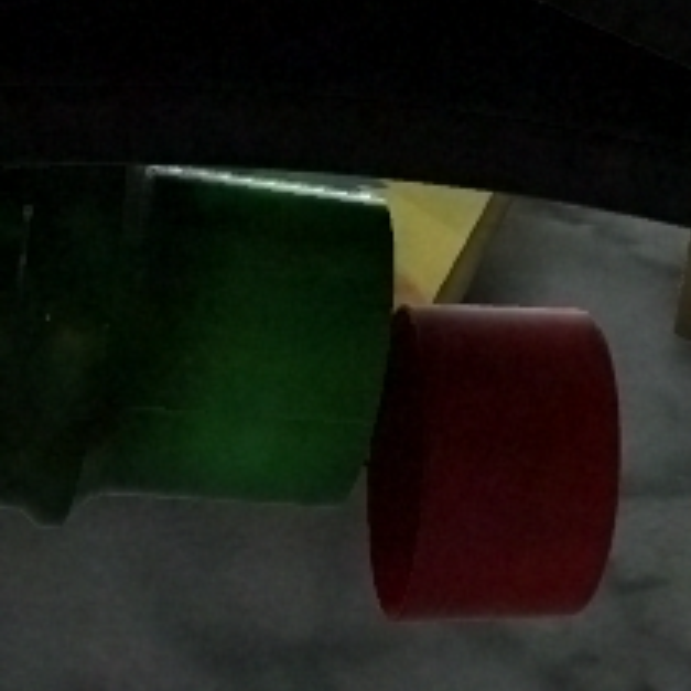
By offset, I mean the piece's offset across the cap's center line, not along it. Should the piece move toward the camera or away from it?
away
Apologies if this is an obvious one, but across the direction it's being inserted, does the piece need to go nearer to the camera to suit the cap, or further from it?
further
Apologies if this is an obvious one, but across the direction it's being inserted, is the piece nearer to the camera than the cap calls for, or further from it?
nearer
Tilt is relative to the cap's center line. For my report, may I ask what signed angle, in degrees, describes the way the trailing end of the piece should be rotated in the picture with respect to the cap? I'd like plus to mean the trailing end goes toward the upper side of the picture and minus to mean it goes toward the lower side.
-5°
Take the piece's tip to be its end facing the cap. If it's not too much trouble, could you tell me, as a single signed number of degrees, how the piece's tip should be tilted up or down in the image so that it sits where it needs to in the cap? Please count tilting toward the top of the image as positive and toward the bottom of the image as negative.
+5°
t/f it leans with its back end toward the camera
true
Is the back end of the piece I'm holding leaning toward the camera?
Yes.
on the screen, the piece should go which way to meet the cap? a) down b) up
a
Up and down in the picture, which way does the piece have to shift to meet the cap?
Down
